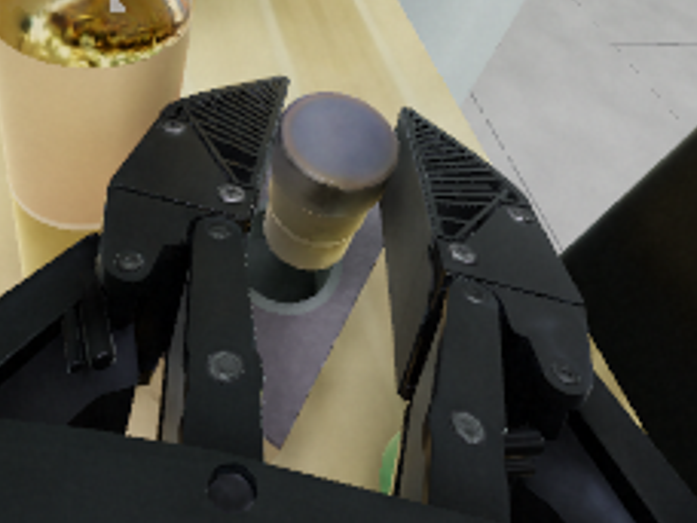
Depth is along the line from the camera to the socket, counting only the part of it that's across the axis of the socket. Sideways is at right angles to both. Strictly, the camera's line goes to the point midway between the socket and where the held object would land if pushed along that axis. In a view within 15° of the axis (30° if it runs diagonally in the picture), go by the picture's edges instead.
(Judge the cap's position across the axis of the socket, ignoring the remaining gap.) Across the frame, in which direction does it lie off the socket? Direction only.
right
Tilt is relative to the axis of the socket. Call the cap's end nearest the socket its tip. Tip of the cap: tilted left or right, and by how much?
Right by 4°
